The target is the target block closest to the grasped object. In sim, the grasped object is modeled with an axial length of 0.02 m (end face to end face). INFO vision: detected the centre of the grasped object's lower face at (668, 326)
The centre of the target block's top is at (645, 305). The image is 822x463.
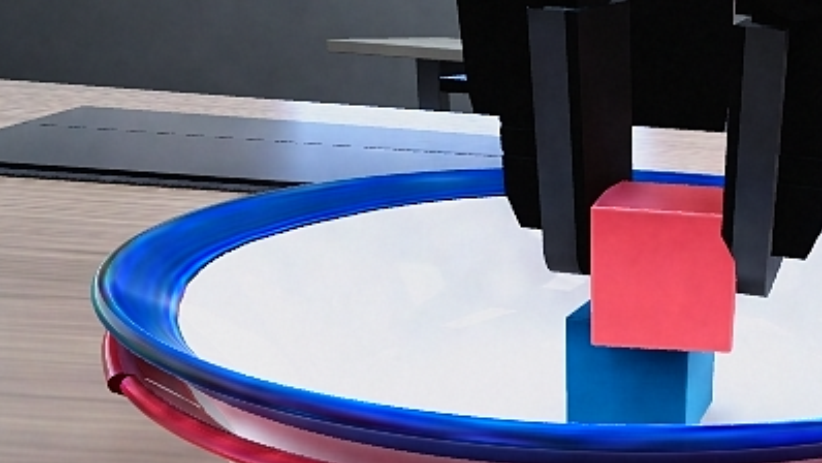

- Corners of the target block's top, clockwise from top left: (563, 316), (608, 283), (719, 295), (689, 332)
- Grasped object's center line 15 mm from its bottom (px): (670, 232)
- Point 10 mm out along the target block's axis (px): (647, 247)
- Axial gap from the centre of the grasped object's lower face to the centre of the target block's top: 0.4 mm
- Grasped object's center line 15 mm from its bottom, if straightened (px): (671, 231)
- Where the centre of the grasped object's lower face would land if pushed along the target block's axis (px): (668, 329)
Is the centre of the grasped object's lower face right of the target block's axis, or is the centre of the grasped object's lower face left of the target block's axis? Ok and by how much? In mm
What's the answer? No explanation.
3.7 mm right
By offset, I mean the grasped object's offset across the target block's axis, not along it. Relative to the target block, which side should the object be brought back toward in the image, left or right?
Left
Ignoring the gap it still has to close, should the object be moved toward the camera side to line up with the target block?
No
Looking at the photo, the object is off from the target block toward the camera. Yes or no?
Yes
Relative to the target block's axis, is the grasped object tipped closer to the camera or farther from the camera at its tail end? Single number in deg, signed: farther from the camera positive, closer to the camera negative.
-1.0
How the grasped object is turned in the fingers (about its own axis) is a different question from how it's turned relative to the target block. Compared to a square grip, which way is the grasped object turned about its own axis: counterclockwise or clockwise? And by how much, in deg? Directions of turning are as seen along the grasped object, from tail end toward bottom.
9.3° counterclockwise
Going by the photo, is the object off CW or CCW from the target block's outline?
It's off 10.4° CCW.
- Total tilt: 1.1°
